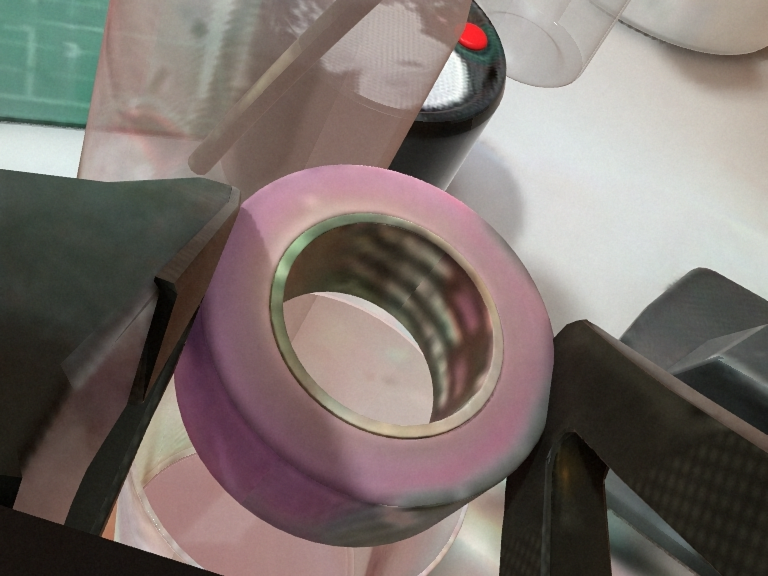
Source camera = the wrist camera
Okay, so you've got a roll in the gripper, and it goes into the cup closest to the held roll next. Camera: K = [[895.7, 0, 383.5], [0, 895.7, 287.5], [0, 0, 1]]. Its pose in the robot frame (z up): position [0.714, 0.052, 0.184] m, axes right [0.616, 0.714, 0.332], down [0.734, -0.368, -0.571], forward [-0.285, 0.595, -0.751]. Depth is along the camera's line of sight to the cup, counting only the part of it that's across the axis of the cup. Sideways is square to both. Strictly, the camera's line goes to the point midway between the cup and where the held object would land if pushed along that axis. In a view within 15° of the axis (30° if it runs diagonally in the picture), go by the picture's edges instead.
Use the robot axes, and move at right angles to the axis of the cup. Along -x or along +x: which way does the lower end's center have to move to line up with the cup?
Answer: -x
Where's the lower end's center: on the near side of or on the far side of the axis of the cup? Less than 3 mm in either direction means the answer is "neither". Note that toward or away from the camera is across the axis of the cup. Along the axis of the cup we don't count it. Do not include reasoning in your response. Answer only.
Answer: Near side
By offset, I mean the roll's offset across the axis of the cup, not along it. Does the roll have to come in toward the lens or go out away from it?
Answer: out
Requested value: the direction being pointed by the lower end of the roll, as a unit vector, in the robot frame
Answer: [-0.10, 0.04, -0.99]
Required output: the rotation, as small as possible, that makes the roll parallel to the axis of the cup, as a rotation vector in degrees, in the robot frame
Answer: [-2, -6, 0]
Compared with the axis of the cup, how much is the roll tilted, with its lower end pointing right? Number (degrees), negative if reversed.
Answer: -4
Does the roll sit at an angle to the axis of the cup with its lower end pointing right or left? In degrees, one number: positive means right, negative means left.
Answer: -4
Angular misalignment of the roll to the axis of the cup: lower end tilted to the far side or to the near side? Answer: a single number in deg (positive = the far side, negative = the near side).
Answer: 5
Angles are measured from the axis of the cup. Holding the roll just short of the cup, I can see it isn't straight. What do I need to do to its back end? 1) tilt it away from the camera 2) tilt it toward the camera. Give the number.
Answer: 1
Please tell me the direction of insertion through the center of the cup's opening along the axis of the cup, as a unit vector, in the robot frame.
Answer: [0.00, 0.00, -1.00]
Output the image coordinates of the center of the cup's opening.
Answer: (309, 433)
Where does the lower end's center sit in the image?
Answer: (342, 379)
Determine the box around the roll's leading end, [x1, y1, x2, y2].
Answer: [173, 237, 492, 548]
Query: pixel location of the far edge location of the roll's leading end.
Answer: (410, 267)
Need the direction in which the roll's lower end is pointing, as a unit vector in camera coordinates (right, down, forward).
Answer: [-0.36, 0.48, 0.80]
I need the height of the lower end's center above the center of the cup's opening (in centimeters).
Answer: 2.65 cm
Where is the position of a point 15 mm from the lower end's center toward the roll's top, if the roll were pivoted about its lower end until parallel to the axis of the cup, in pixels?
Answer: (381, 314)
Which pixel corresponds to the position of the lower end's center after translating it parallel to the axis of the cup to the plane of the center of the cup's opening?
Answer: (289, 466)
